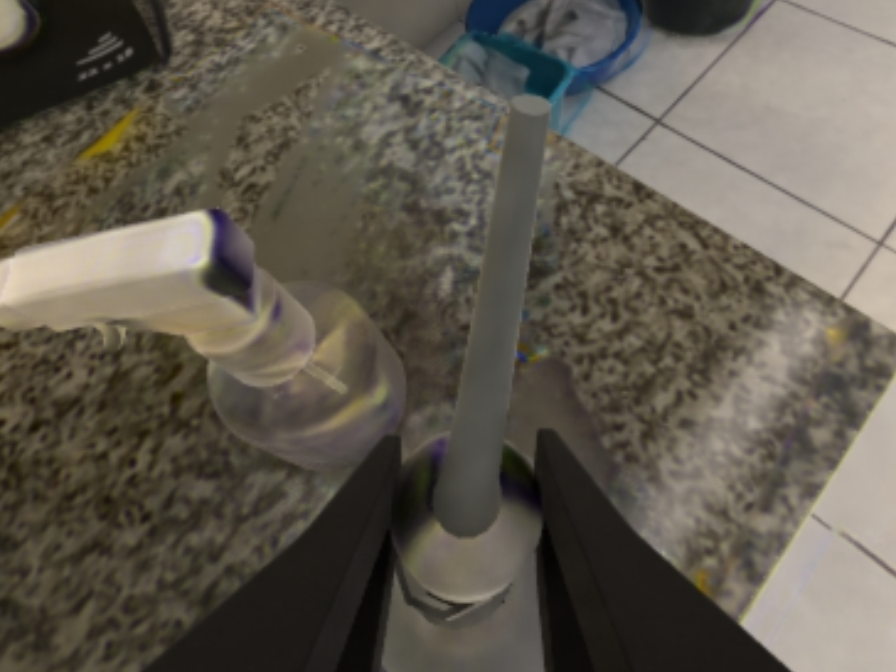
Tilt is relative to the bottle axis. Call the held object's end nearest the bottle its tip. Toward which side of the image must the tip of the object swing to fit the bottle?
Right
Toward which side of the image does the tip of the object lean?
Left
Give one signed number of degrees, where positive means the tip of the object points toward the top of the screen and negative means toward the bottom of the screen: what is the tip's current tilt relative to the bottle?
-3
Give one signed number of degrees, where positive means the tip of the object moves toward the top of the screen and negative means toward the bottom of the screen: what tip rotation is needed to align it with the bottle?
3
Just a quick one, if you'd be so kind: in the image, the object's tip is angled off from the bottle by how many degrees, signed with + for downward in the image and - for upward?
+3°
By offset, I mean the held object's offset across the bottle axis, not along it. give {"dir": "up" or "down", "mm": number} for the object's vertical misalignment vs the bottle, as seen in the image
{"dir": "up", "mm": 5.2}
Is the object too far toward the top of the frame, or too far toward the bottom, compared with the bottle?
Too far toward the top
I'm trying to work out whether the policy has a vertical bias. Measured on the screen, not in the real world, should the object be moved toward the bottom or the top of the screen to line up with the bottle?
Bottom
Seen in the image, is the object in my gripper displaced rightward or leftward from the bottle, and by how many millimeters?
Rightward, 4.9 mm
